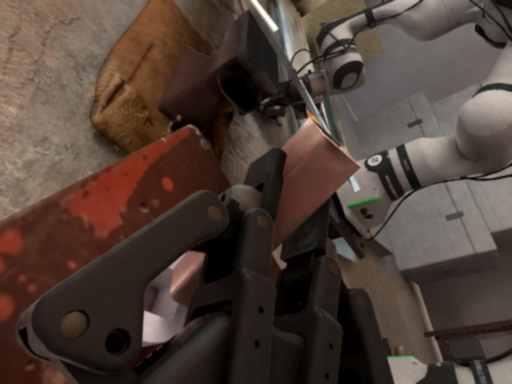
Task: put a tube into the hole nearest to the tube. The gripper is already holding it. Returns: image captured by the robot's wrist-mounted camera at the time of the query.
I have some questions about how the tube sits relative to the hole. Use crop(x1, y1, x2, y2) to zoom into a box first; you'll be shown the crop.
crop(90, 200, 270, 380)
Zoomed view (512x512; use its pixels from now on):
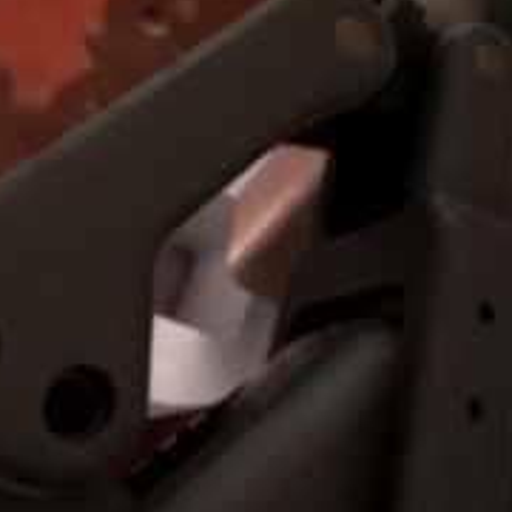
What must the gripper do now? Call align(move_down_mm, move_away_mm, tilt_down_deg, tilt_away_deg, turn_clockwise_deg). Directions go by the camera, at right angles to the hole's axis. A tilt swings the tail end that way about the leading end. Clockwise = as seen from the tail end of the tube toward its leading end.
align(-6.6, -11.8, 19, -20, -2)
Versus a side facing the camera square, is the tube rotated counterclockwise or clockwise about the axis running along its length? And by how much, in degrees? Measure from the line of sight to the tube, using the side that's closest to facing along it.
counterclockwise, 29 deg
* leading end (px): [286, 255]
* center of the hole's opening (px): [199, 254]
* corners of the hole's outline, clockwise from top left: [165, 166], [276, 215], [235, 344], [111, 298]
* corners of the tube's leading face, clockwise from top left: [239, 183], [339, 233], [337, 333], [224, 281]
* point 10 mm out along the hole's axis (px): [223, 243]
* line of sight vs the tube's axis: 52 deg
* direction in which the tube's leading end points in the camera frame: [-0.64, 0.69, 0.32]
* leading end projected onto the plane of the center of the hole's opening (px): [264, 264]
